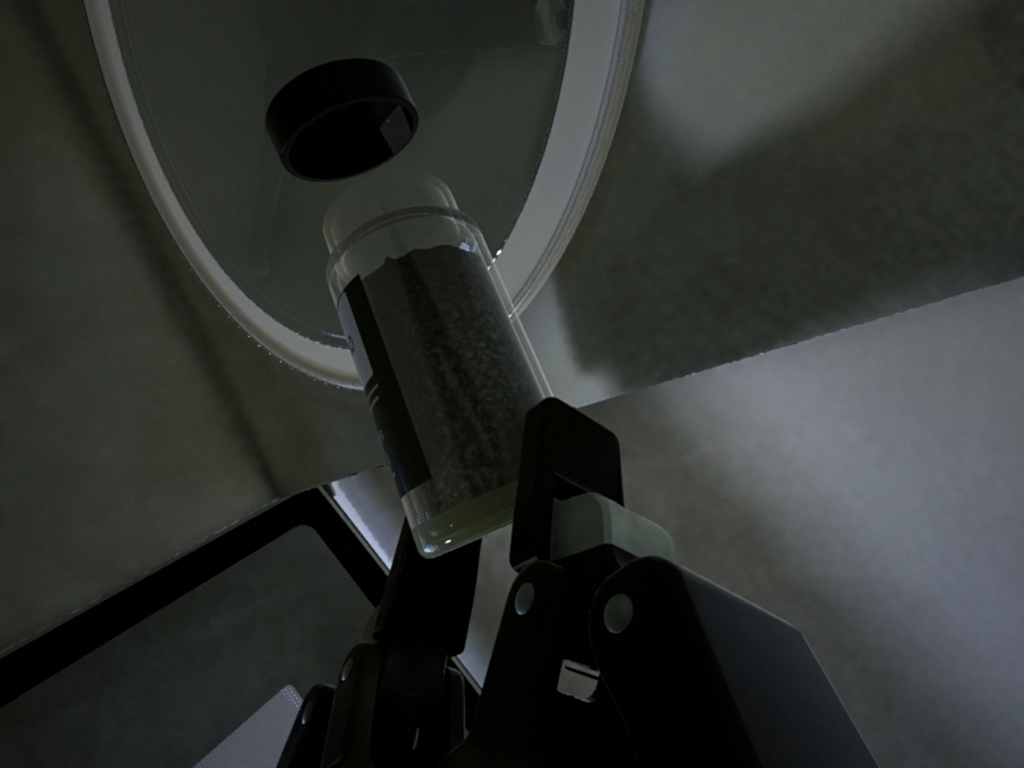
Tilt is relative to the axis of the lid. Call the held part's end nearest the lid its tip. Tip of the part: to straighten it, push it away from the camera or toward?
Toward
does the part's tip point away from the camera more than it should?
yes
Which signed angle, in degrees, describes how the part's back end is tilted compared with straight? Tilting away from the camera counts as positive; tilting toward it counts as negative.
-18°
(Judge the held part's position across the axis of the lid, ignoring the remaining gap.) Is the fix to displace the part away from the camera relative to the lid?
Yes
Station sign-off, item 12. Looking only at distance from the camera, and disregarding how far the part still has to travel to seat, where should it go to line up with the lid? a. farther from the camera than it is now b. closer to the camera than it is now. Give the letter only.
a
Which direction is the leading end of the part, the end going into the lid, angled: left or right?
right
